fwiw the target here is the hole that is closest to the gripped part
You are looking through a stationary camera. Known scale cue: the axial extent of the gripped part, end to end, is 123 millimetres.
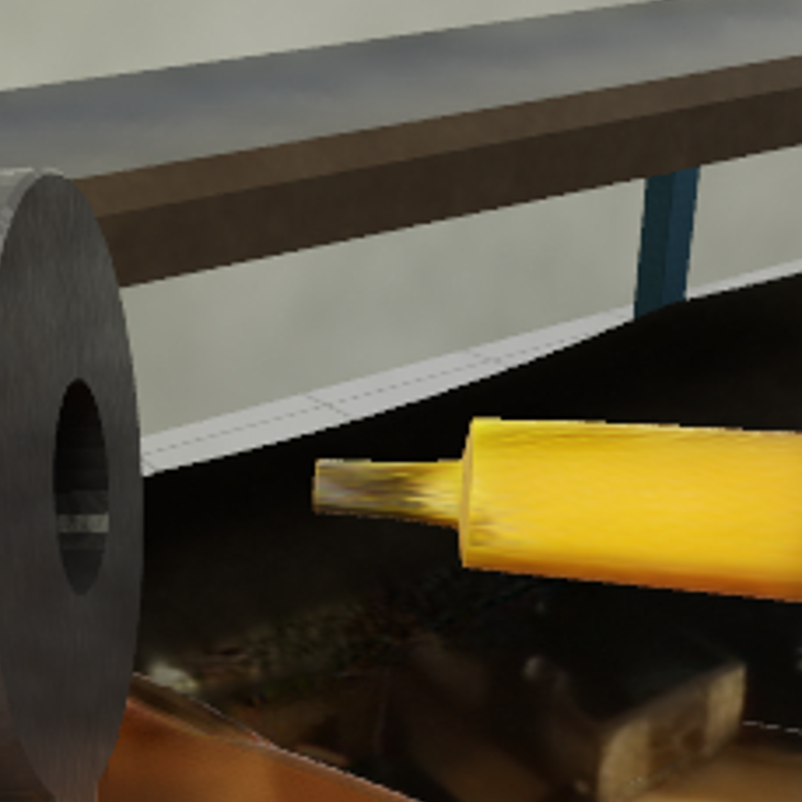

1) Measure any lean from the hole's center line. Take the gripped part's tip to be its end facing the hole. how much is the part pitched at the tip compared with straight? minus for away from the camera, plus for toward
-3°
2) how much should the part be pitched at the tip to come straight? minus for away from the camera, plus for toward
+3°
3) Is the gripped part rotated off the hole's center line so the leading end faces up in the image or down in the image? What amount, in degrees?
5 deg up
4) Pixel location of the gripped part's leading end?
(316, 485)
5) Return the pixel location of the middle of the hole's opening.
(83, 489)
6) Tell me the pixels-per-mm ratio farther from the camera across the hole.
3.1
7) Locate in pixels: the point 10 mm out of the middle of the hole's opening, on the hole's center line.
(208, 486)
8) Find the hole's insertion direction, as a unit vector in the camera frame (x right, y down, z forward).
[-0.98, 0.02, 0.19]
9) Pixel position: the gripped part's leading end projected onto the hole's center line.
(316, 483)
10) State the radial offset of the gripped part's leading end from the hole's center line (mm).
0.3
